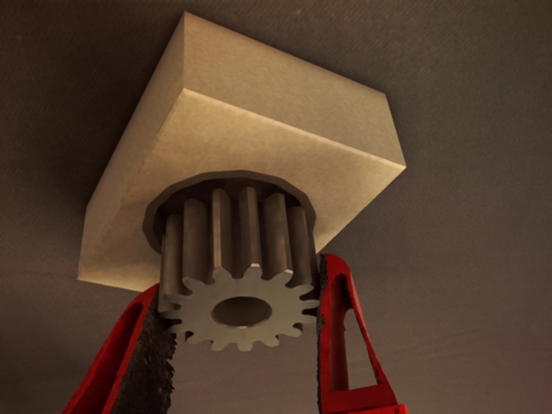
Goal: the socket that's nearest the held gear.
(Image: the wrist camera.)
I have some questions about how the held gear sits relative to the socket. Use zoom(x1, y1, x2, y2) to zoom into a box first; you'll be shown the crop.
zoom(70, 80, 340, 350)
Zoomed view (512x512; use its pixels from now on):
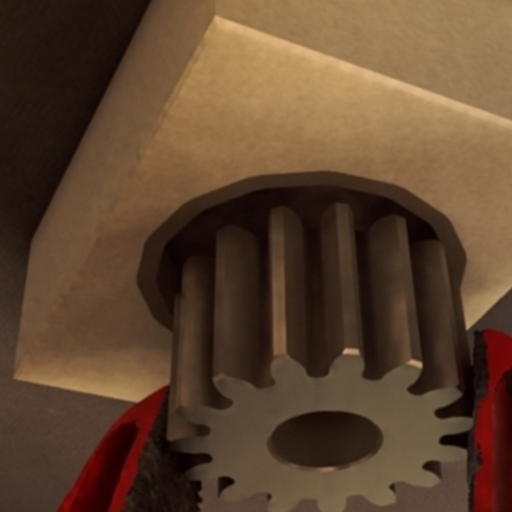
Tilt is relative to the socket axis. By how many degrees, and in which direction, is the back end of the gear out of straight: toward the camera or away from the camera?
3°, toward the camera
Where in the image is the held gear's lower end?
(318, 296)
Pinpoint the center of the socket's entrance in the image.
(304, 279)
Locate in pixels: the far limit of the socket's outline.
(308, 357)
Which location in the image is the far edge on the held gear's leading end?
(322, 376)
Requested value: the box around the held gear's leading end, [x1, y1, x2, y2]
[176, 200, 458, 375]
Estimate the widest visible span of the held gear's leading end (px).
283
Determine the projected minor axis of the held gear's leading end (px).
174
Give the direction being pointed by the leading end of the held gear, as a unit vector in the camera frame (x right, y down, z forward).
[-0.08, -0.75, 0.65]
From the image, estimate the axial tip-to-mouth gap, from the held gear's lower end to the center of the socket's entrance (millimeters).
3.4
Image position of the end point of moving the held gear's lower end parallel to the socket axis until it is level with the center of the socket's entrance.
(317, 278)
